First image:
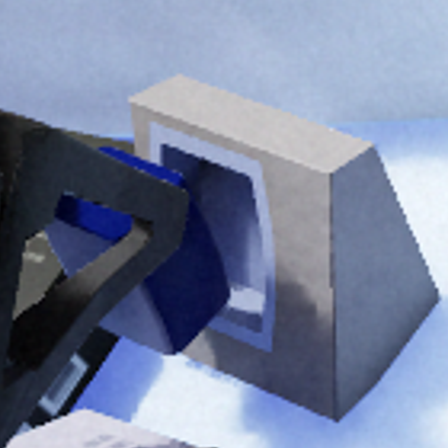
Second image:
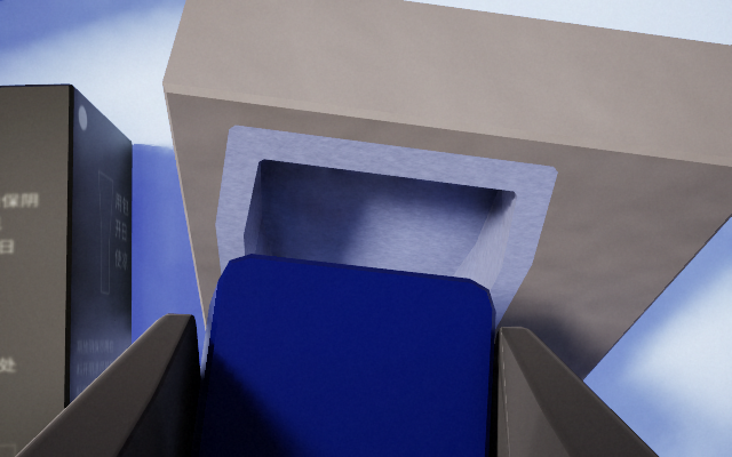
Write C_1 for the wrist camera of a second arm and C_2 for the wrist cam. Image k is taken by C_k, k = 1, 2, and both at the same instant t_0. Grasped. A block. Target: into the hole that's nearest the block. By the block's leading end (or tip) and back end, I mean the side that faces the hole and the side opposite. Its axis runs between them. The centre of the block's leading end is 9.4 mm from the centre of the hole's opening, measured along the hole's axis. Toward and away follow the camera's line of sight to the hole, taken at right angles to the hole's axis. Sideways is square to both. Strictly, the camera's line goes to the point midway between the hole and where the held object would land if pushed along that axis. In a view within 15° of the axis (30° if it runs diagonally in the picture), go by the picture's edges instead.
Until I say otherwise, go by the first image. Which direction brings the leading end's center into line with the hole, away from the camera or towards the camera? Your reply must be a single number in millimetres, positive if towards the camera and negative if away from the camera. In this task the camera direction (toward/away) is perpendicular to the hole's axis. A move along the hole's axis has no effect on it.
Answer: -5.0
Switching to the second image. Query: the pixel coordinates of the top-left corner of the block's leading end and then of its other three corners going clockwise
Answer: (207, 247), (513, 281), (423, 341), (233, 320)
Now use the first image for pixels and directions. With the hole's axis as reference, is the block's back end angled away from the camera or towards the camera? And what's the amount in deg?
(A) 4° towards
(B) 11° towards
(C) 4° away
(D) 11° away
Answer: D
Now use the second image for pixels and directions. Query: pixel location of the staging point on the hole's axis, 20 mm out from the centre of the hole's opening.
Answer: (353, 417)
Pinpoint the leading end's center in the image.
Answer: (341, 305)
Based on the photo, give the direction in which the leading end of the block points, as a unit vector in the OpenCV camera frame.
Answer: [0.09, -0.96, 0.26]
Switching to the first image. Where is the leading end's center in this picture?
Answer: (172, 221)
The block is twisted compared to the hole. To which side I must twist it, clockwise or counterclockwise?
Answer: Counterclockwise
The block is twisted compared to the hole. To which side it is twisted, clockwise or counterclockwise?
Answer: Clockwise
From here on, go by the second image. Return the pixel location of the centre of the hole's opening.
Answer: (366, 282)
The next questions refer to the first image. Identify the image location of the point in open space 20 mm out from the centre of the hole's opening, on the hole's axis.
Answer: (154, 278)
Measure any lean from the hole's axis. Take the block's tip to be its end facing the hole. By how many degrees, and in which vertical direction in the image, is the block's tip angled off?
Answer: 13° up
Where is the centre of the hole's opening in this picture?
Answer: (212, 241)
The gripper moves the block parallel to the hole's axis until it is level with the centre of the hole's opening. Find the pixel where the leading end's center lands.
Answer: (199, 205)
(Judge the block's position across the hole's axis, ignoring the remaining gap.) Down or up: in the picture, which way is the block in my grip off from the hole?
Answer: up
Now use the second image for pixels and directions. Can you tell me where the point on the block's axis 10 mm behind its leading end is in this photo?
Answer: (333, 385)
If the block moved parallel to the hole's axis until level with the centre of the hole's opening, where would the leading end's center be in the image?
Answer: (349, 241)
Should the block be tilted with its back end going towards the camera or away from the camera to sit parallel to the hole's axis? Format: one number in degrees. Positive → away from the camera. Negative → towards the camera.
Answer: -16
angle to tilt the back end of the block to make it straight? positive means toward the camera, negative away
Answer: +16°
